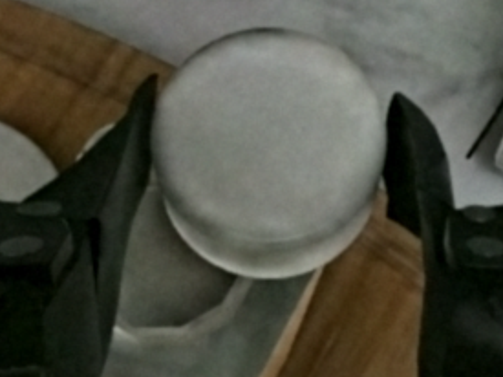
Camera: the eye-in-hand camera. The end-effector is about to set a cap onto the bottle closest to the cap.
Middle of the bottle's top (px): (159, 241)
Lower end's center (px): (270, 172)
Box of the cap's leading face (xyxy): [162, 74, 376, 279]
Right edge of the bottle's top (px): (254, 226)
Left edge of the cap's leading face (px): (161, 189)
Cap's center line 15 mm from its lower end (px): (270, 146)
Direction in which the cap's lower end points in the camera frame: [-0.03, 0.31, 0.95]
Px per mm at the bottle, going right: 5.2
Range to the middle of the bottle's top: 17.7 cm
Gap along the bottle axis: 3.9 mm
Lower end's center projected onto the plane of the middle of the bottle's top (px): (269, 179)

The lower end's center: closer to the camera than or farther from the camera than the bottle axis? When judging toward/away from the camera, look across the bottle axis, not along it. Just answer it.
Farther

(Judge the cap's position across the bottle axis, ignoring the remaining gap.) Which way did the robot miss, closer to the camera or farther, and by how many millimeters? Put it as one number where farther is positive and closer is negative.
+9.2 mm

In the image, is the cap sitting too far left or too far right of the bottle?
Right
